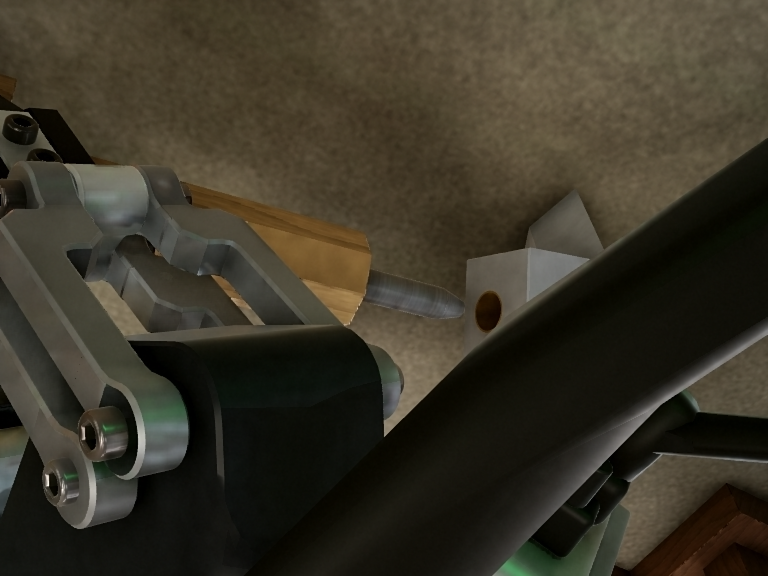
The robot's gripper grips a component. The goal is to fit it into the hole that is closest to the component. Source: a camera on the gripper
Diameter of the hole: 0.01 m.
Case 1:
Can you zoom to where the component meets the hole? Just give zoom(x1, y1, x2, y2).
zoom(330, 190, 560, 420)
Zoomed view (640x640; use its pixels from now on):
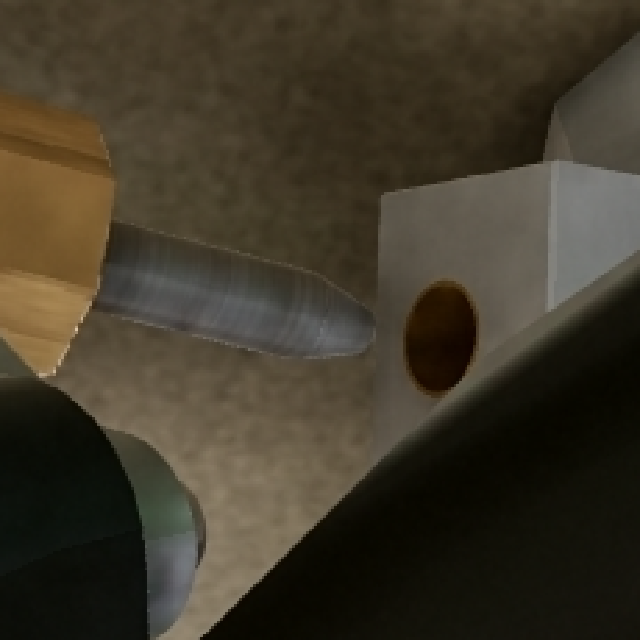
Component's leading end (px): (365, 331)
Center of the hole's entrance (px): (440, 338)
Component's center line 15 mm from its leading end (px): (216, 293)
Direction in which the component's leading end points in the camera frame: [0.89, 0.23, 0.39]
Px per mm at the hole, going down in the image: 10.7
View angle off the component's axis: 62°
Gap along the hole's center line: 13 mm
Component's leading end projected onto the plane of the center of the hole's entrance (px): (479, 347)
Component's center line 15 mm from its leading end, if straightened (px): (226, 312)
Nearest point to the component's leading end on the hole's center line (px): (327, 322)
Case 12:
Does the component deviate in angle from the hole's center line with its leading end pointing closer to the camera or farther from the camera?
Closer
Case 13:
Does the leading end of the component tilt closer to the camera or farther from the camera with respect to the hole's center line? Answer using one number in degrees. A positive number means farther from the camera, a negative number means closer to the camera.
-9
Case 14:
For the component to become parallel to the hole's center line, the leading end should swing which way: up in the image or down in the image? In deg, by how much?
6° up
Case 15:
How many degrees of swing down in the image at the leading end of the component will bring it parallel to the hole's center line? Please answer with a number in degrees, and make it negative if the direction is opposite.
-6
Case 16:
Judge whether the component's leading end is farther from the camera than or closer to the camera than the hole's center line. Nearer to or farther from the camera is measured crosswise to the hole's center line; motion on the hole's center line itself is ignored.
Closer
